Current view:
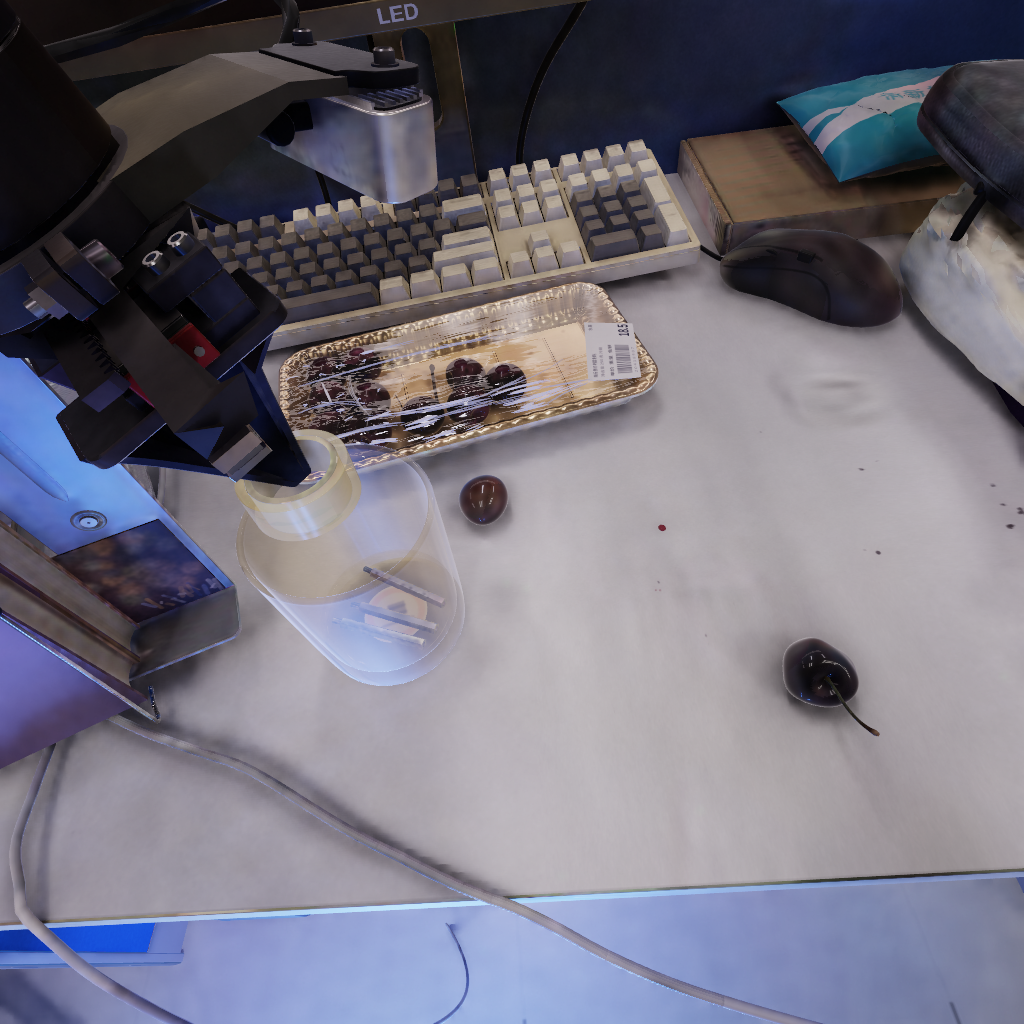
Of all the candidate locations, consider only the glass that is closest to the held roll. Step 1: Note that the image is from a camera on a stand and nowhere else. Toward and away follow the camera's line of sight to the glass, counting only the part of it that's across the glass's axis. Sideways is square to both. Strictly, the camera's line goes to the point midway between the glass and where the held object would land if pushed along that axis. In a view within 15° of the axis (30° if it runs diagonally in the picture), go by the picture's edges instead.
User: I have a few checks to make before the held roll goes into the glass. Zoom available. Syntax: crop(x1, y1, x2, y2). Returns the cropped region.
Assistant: crop(60, 330, 510, 780)
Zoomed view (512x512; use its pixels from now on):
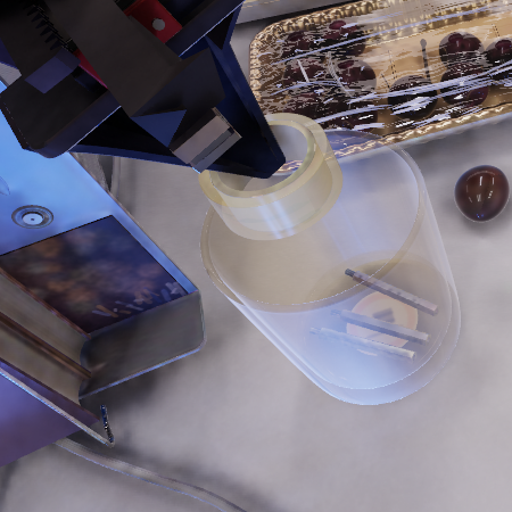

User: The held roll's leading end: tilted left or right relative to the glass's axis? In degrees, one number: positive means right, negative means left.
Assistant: -1

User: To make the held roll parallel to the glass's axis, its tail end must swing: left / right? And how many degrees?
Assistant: Left, 1°

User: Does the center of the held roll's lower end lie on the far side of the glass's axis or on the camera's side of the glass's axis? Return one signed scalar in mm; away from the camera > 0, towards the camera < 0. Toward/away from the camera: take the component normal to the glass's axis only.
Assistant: 6.3

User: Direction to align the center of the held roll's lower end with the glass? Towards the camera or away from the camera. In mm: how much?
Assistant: Towards, 6.3 mm

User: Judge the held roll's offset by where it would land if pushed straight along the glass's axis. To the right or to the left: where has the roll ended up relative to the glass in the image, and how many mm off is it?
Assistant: To the left, 5.8 mm

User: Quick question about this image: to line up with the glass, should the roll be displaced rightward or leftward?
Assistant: It should be displaced rightward.

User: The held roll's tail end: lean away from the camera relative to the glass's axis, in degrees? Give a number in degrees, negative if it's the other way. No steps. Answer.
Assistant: 1

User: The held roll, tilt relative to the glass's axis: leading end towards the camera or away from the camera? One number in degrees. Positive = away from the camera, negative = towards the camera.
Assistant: -1
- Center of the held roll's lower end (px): x=282, y=191
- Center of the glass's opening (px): x=314, y=210
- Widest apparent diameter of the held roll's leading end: 128 px
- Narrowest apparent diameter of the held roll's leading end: 85 px
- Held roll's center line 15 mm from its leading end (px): x=265, y=161
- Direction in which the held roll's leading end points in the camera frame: [0.09, 0.63, 0.77]
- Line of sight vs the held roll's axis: 47°
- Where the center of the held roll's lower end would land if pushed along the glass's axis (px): x=292, y=207
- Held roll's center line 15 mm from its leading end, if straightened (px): x=264, y=162
